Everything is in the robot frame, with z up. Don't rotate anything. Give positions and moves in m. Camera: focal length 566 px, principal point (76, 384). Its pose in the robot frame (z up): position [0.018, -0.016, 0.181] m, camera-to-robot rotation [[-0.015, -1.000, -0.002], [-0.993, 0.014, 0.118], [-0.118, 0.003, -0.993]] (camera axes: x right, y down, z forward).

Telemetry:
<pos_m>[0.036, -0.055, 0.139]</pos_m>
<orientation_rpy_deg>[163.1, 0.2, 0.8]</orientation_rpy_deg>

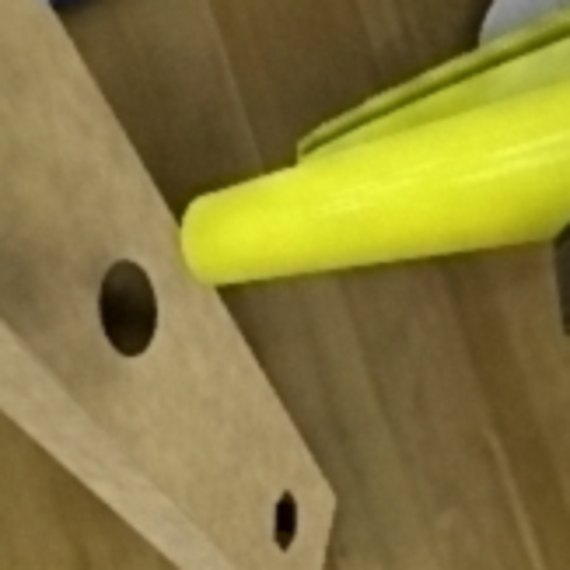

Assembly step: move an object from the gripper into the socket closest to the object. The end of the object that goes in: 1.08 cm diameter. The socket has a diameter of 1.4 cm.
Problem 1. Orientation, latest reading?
[163.1, 0.2, 0.8]
